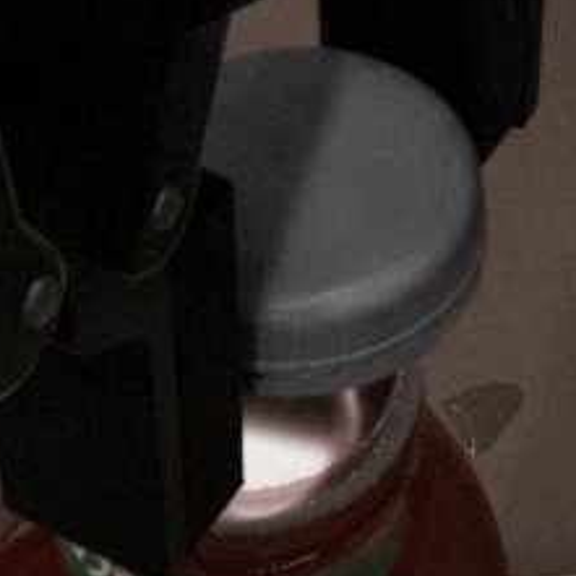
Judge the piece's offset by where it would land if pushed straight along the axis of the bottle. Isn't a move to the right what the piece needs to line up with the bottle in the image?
No
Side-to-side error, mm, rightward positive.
5.3 mm
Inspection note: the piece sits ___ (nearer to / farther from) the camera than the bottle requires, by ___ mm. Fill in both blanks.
Farther from, 2.4 mm
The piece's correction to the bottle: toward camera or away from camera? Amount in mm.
Toward camera, 2.4 mm.
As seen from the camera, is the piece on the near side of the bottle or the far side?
far
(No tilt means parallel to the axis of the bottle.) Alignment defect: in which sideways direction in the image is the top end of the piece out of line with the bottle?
Left
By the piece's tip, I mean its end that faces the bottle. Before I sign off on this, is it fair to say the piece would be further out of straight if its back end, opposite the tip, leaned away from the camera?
Yes
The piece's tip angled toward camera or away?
toward
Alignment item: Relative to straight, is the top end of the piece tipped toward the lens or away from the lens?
The top end is tipped 10° away from the lens.
